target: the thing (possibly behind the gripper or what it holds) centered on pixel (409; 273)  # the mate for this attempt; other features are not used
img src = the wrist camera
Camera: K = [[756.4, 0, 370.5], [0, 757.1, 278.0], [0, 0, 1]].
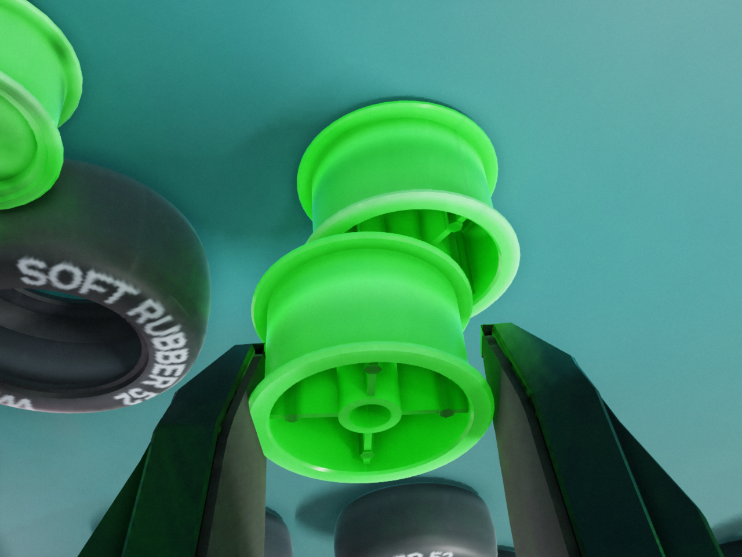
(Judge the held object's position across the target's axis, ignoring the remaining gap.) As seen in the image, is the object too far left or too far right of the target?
Too far left
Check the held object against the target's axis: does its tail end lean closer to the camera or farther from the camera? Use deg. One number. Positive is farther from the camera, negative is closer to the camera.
-4.0
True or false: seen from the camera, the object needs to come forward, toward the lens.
True
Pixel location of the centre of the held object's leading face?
(362, 309)
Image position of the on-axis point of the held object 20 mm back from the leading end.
(370, 420)
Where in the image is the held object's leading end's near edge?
(351, 229)
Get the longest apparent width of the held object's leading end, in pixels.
221 px
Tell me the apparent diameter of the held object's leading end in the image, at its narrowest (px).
144 px
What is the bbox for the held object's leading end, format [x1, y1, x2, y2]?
[251, 229, 471, 373]
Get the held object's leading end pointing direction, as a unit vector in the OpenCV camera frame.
[-0.06, -0.73, 0.68]
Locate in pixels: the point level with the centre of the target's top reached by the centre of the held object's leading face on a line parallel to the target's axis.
(361, 294)
